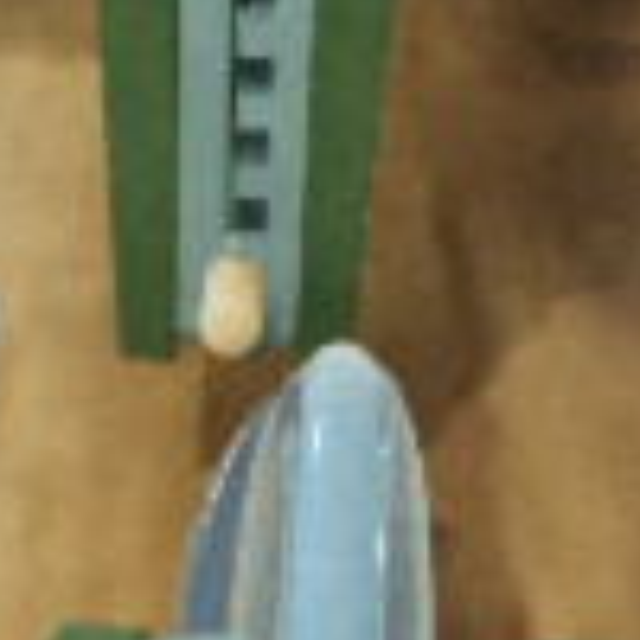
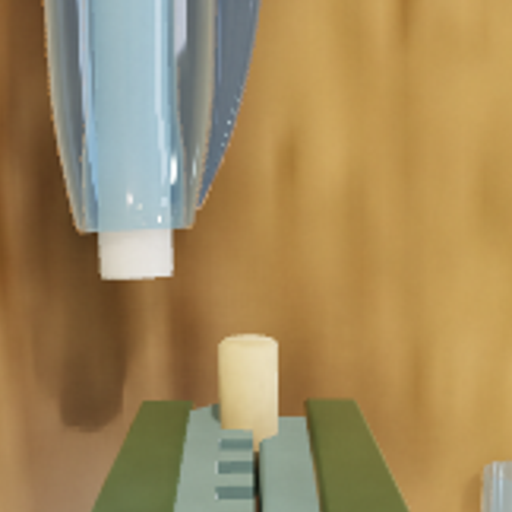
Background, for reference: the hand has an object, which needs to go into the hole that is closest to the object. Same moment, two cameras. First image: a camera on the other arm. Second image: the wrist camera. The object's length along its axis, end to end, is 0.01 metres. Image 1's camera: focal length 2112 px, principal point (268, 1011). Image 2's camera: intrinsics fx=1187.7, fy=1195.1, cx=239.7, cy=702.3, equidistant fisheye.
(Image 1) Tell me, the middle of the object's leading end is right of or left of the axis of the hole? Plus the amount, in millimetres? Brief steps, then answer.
Leading end at (230, 331), hole at (341, 374)
Gap along the axis ≈ 4.1 mm
Pushed straight in, it lands at (227, 373)
Its miss has a component of 114.5 px left
Scale that way ≈ 17.44 px/mm
Offset = 114.5 / 17.44 = 6.6 mm
Answer: left, 6.6 mm
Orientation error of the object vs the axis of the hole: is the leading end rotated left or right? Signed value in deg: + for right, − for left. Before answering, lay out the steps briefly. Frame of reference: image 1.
Leading end at (230, 331)
10 mm back along its center line: (239, 253)
If it were straight, that would be at (239, 237)
The difference has a component of 1.3 px right
At about 16.21 px/mm, that's 1.3 / 16.21 = 0.1 mm
Its tail end leans asin(0.1 / 10) = 1° that way, so its leading end points left
Answer: -1
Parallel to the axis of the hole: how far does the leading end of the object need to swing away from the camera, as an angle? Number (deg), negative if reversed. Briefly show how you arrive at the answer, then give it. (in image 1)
Leading end at (230, 331)
10 mm back along its center line: (239, 253)
If it were straight, that would be at (239, 237)
The difference has a component of 15.5 px away from the camera
At about 14.65 px/mm, that's 15.5 / 14.65 = 1.1 mm
Its tail end leans asin(1.1 / 10) = 6° that way, so its leading end points towards the camera
Answer: 6
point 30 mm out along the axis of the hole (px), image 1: (350, 104)
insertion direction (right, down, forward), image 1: [-0.04, 0.78, -0.62]
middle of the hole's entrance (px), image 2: (136, 276)
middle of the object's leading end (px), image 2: (248, 340)
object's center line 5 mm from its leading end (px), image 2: (249, 419)
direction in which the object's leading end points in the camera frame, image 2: [-0.02, -0.87, -0.48]
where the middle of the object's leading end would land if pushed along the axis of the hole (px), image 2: (246, 273)
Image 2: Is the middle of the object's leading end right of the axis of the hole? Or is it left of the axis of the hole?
right
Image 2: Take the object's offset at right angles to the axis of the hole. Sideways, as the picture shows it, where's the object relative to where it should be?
Too far right
